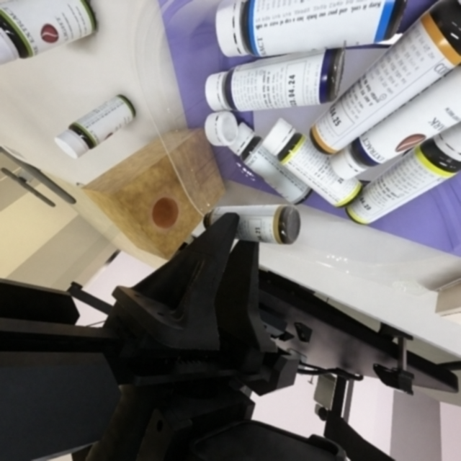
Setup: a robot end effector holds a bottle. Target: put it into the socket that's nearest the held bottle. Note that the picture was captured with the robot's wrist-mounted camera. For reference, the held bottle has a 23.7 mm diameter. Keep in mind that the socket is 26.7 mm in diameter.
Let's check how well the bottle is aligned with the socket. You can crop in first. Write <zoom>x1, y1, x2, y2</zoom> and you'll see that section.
<zoom>120, 110, 320, 310</zoom>
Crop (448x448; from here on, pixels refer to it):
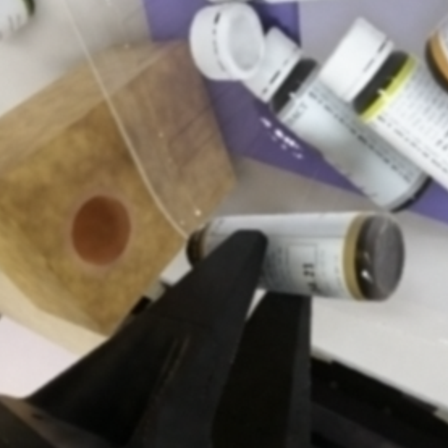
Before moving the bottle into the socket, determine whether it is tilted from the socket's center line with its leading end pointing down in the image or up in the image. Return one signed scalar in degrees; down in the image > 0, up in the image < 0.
7
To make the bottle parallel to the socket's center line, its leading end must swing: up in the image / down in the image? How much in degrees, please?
Up, 7°
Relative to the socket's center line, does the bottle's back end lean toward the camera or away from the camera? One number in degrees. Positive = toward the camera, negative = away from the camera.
11
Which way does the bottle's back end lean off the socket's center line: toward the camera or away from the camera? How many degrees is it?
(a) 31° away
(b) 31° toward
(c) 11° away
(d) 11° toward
d
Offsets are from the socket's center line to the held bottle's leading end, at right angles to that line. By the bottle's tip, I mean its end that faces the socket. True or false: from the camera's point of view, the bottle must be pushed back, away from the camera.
False
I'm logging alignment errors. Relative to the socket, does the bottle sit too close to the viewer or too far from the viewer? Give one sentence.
It sits too far from the viewer.
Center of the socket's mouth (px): (103, 231)
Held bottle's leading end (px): (202, 250)
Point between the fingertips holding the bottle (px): (272, 251)
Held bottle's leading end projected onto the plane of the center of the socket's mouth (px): (133, 235)
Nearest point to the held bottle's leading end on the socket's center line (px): (174, 247)
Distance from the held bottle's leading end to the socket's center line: 15.4 mm
